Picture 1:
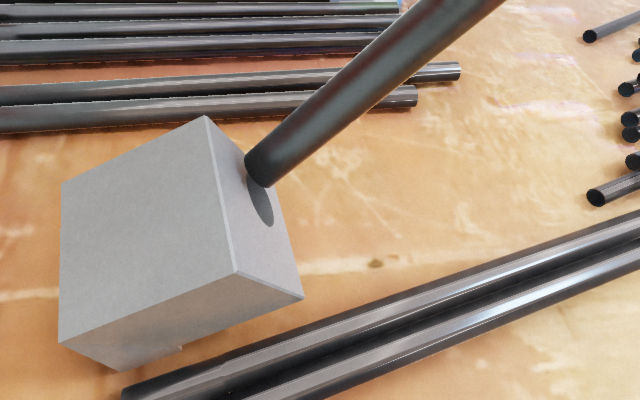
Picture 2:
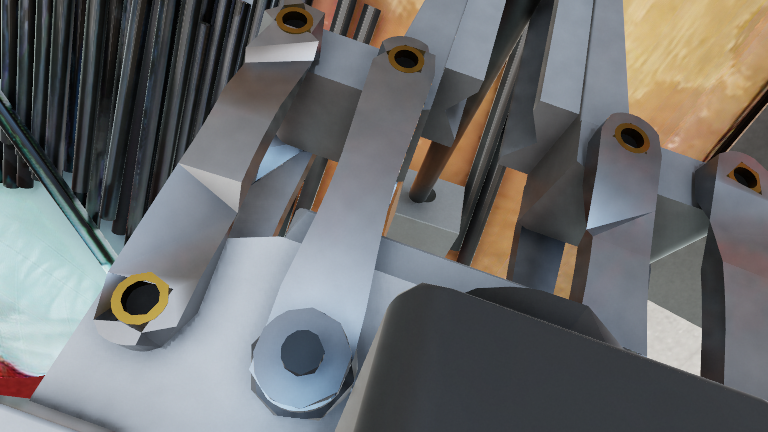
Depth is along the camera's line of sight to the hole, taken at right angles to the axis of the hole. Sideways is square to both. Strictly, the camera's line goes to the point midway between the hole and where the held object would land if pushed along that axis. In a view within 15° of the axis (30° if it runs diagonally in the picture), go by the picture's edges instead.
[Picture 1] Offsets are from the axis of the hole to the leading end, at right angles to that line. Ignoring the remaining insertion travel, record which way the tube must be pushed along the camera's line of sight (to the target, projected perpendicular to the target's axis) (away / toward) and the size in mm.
Away, 4.9 mm
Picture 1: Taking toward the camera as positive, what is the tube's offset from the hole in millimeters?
4.9 mm
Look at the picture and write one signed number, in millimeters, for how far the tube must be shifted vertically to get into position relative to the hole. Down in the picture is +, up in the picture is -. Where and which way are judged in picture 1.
+7.3 mm
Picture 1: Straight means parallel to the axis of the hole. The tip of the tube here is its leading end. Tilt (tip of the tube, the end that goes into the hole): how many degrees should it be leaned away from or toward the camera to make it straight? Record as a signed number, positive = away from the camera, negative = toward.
-18°
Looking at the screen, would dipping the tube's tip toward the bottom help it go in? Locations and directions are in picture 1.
No
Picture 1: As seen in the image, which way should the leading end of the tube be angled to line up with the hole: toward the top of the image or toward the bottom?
top
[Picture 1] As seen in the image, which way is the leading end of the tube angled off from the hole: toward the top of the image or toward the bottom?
bottom
